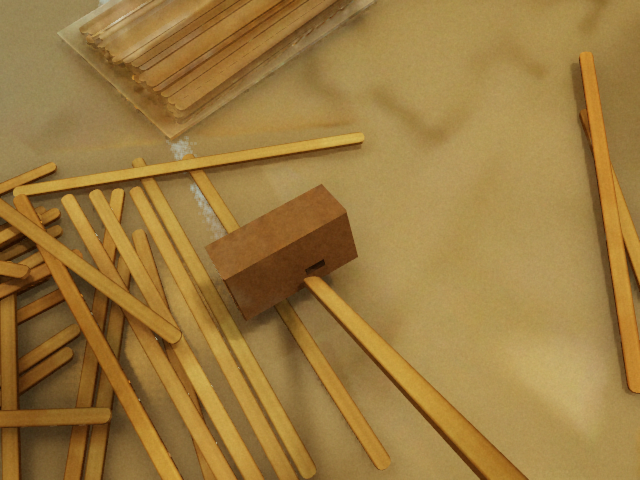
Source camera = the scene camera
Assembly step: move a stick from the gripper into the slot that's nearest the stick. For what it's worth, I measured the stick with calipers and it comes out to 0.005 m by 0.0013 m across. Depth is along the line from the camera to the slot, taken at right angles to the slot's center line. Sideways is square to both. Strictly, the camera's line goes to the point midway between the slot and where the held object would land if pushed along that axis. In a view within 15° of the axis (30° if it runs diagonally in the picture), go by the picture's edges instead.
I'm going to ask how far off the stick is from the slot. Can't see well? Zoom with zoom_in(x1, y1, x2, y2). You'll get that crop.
zoom_in(240, 240, 370, 370)
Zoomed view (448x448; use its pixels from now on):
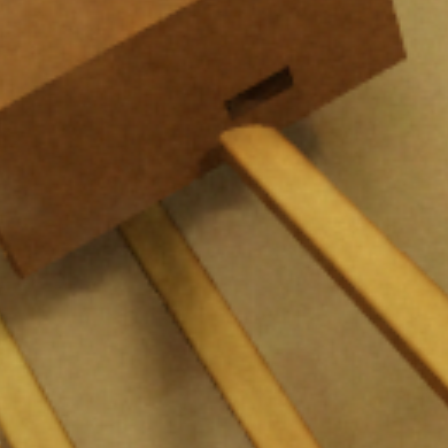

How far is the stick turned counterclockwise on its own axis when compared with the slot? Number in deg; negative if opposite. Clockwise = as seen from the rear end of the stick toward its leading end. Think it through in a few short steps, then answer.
Across its leading end, its midline runs from x=214, y=139 to x=267, y=129
Matched to the slot, that would run from x=216, y=148 to x=265, y=121
So it's rolled about 20° clockwise
So: -20

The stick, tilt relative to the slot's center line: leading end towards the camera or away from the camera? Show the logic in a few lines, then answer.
If it were straight, the stick would be seen about 50° from end-on
It's seen about 26° from end-on
Its rear end leans 50 - 26 = 24° towards the camera, so its leading end points away from the camera
So: away

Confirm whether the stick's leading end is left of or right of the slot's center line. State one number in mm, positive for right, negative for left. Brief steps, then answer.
Leading end at x=241, y=134, slot at x=259, y=93
Gap along the axis ≈ 2.7 mm
Pushed straight in, it lands at x=226, y=114
Its miss has a component of 39.4 px left
Scale that way ≈ 12.05 px/mm
Offset = 39.4 / 12.05 = 3.3 mm
So: -3.3
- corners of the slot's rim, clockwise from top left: x=223, y=102, x=288, y=65, x=294, y=84, x=231, y=121
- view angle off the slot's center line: 49°
